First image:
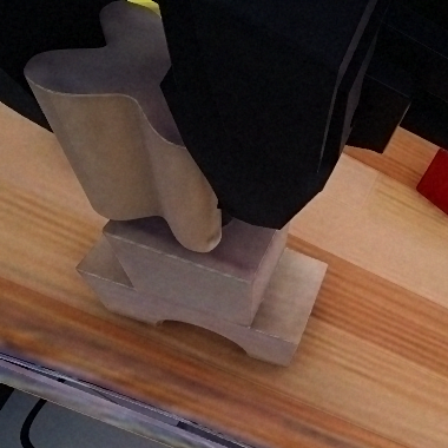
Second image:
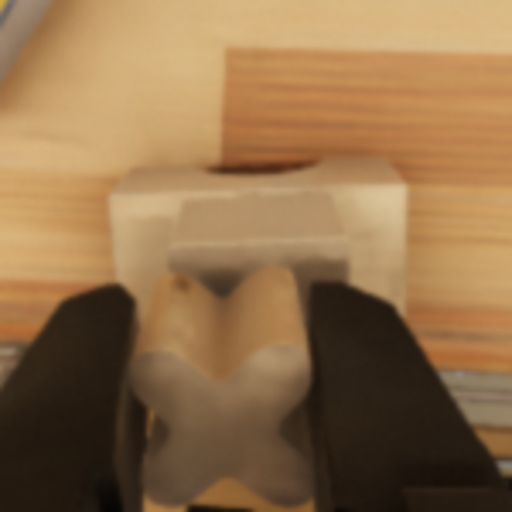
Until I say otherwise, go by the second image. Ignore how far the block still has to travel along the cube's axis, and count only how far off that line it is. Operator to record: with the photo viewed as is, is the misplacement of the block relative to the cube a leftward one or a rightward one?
Leftward
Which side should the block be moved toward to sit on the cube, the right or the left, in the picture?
right
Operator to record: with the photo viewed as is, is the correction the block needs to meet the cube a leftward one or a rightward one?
Rightward
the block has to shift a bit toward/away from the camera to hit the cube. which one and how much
toward, 2 mm
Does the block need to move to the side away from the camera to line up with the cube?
No
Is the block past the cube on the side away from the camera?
Yes
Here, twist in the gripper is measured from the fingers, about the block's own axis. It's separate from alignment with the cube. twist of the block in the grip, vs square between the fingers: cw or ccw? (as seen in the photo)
ccw
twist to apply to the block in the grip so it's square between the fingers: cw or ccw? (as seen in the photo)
cw
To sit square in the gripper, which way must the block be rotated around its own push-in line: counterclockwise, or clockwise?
It must be rotated clockwise, by 1.8 degrees.
